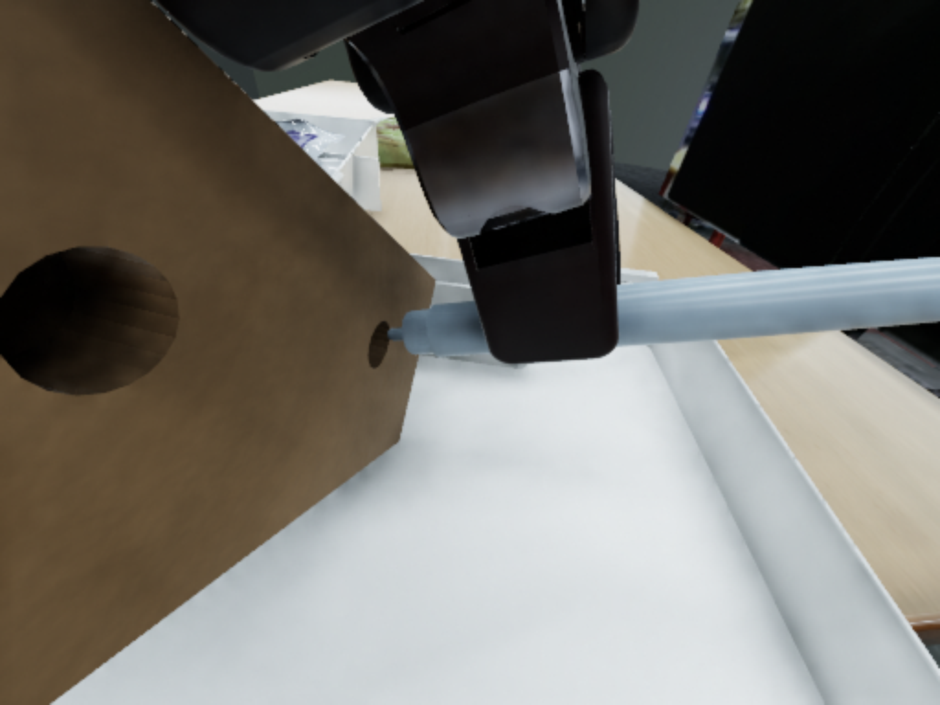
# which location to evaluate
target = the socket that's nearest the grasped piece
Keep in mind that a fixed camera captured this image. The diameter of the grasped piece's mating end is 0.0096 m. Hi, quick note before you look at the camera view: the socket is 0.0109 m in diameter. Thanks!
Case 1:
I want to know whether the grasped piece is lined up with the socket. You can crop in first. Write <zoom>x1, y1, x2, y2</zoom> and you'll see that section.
<zoom>350, 250, 540, 440</zoom>
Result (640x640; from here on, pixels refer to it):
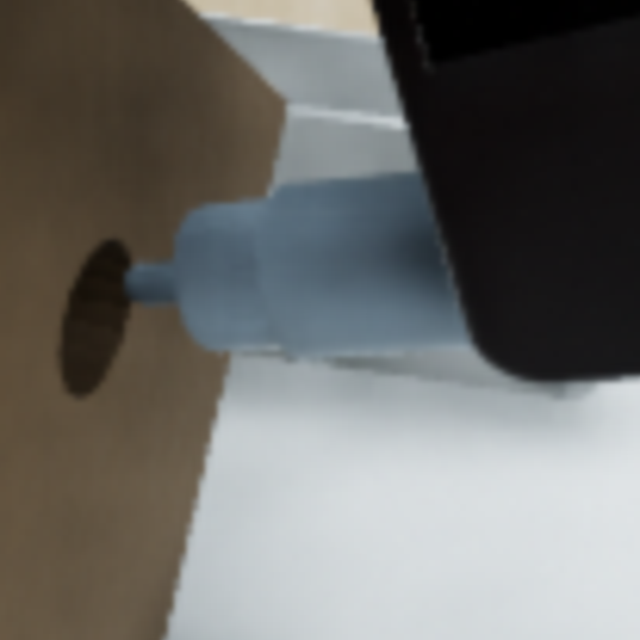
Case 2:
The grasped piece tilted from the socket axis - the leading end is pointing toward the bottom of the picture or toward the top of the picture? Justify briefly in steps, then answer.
Leading end at [126, 286]
20 mm back along its center line: [404, 264]
If it were straight, that would be at [414, 353]
The difference has a component of 80.3 px toward the top of the picture
At about 15.69 px/mm, that's 80.3 / 15.69 = 5.1 mm
Its tail end leans asin(5.1 / 20) = 15° that way, so its leading end points toward the bottom of the picture
Answer: down
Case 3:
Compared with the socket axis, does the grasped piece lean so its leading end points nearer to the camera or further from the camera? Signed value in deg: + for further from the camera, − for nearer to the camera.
15
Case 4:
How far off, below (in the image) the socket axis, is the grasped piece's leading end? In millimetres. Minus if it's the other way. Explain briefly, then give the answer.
Leading end at [126, 286], socket at [98, 318]
Gap along the axis ≈ 1.1 mm
Pushed straight in, it lands at [110, 282]
Its miss has a component of 38.4 px toward the top of the picture
Scale that way ≈ 14.79 px/mm
Offset = 38.4 / 14.79 = 2.6 mm
Answer: -2.6
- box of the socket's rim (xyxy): [59, 238, 132, 398]
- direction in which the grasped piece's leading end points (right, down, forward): [-0.93, 0.05, 0.36]
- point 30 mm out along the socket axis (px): [538, 423]
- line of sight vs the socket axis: 68 degrees
